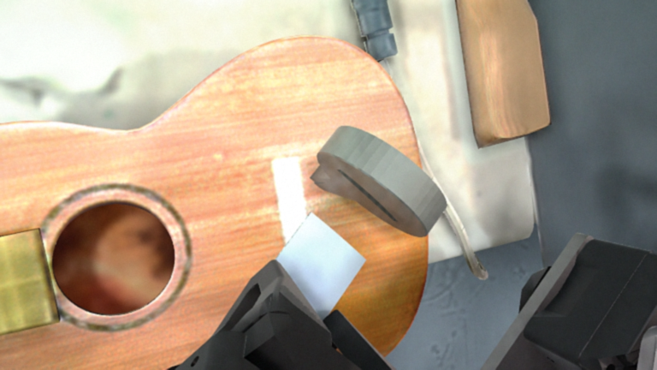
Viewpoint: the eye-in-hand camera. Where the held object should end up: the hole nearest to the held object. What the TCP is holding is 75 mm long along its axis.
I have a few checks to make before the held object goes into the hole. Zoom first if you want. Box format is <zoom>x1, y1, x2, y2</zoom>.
<zoom>240, 120, 440, 320</zoom>
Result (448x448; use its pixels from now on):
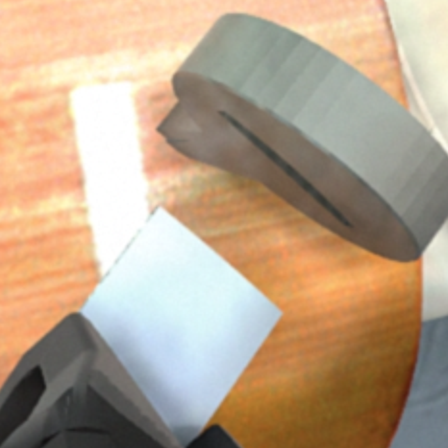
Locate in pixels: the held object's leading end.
(222, 260)
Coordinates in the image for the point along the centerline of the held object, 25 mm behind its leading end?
(145, 366)
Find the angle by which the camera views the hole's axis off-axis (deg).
78.0°
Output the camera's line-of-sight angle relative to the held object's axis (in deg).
79.5°
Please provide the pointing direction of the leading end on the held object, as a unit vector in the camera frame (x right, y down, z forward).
[0.58, -0.77, 0.25]
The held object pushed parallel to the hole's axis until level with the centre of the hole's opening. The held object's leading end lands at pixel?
(294, 166)
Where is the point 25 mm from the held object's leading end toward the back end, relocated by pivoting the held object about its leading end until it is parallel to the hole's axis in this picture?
(143, 365)
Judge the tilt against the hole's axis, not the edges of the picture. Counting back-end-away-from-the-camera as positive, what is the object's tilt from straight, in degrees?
-4.2 degrees
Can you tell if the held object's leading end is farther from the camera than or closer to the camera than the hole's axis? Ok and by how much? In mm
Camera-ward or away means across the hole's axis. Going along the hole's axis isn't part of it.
Closer, 6.1 mm
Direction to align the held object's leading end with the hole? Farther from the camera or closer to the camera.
Farther
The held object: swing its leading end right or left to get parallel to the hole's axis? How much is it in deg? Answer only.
Right, 0.9°
